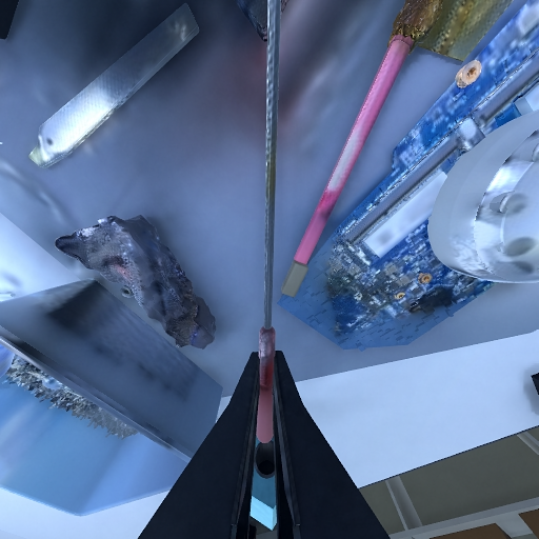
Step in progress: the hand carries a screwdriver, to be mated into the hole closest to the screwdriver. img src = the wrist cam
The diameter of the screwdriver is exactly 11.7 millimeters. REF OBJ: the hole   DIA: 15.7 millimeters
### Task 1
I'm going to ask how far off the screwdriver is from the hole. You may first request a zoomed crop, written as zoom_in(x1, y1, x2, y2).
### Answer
zoom_in(220, 380, 330, 490)
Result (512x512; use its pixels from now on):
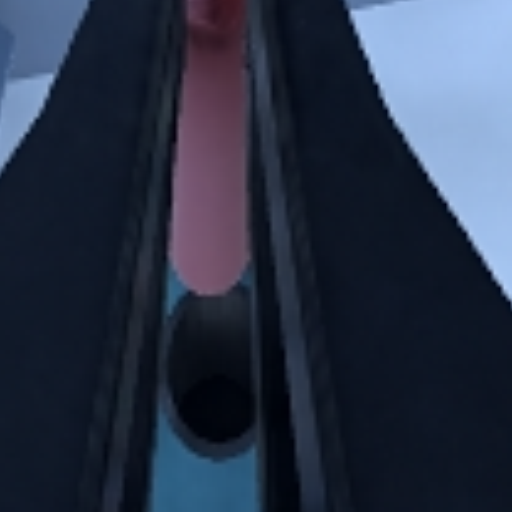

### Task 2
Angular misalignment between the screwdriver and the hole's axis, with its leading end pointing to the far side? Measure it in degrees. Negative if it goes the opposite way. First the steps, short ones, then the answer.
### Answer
Leading end at (209, 250)
30 mm back along its center line: (213, 102)
If it were straight, that would be at (212, 108)
The difference has a component of 5.1 px to the far side
At about 8.61 px/mm, that's 5.1 / 8.61 = 0.6 mm
Its rear end leans asin(0.6 / 30) = 1° that way, so its leading end points to the near side
Final answer: -1

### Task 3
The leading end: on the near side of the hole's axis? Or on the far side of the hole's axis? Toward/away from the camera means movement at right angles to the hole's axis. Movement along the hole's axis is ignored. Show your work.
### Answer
Leading end at (209, 250), hole at (219, 361)
Gap along the axis ≈ 23.0 mm
Pushed straight in, it lands at (208, 343)
Its miss has a component of 18.5 px to the far side
Scale that way ≈ 9.46 px/mm
Offset = 18.5 / 9.46 = 2.0 mm
Final answer: far side

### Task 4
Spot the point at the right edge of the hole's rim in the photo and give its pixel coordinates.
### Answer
(273, 362)

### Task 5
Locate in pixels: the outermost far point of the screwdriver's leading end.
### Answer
(211, 203)

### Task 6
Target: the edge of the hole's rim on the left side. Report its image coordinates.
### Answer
(166, 360)

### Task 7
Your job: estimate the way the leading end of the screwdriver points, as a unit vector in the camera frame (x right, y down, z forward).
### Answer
[-0.02, 0.95, 0.31]

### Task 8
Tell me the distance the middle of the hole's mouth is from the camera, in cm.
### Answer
17.2 cm

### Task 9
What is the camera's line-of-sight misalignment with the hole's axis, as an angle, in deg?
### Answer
21

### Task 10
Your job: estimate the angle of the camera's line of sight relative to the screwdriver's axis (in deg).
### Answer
26
